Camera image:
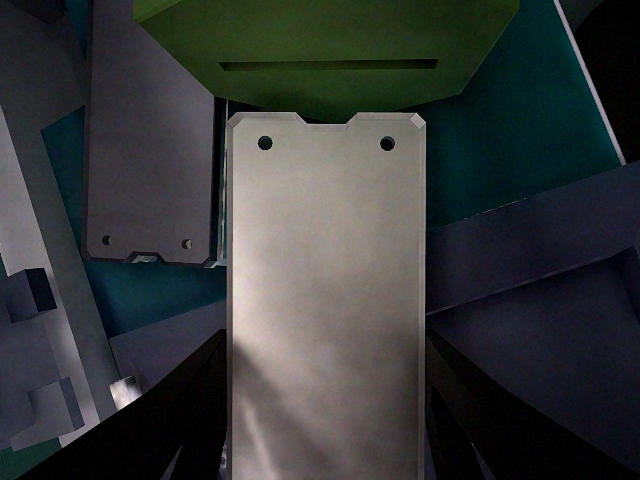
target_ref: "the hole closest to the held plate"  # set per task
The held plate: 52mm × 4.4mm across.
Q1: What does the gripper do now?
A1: Roll the held plate 6° counterclockwise, as seen from its tail end. Move the held plate 8.0 mm closer to the camera. Then slide it straight in.

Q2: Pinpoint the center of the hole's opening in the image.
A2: (326, 65)

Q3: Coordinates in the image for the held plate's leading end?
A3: (326, 113)

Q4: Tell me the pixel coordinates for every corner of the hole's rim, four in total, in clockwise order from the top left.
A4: (217, 62), (439, 58), (435, 68), (224, 71)

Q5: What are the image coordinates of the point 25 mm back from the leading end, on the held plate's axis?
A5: (326, 208)

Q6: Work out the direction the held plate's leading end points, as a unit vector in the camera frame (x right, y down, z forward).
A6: [0.00, -1.00, -0.01]

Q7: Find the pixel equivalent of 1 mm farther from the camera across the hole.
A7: 1.8

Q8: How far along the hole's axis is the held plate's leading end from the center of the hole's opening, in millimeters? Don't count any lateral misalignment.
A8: 9.3 mm

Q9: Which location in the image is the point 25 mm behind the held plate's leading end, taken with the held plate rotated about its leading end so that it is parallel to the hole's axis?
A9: (323, 208)

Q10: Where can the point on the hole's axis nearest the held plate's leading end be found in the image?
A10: (325, 103)
